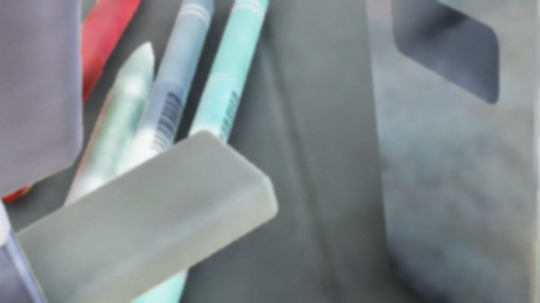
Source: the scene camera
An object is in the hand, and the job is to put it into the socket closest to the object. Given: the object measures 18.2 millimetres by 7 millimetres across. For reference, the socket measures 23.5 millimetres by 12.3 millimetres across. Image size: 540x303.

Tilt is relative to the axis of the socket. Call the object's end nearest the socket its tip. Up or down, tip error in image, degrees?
Up 3°
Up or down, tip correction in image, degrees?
Down 3°
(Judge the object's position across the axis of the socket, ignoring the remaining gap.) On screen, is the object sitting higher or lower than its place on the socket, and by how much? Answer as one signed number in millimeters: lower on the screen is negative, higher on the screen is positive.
-4 mm
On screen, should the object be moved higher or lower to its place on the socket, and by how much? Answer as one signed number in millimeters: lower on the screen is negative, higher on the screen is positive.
+4 mm
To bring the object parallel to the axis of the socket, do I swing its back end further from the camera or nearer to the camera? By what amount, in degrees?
3 deg nearer
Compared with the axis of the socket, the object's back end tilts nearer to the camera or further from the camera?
Further
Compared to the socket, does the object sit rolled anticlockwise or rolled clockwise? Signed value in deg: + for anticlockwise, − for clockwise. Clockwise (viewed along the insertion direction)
0
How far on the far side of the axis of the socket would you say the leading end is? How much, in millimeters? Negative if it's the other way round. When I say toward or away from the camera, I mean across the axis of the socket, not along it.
8
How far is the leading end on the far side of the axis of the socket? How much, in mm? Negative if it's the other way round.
8
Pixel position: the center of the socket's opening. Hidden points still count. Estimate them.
(442, 41)
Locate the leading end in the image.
(243, 167)
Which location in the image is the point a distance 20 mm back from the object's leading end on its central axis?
(122, 238)
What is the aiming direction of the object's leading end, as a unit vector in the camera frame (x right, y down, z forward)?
[0.82, -0.50, 0.27]
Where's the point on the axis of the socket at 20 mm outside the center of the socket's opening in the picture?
(329, 96)
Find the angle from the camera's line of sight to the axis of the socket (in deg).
57
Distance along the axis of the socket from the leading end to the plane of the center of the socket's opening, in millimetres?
33 mm
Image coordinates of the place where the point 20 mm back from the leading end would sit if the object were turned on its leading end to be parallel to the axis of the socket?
(119, 229)
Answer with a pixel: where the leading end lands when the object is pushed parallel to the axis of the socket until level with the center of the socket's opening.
(427, 75)
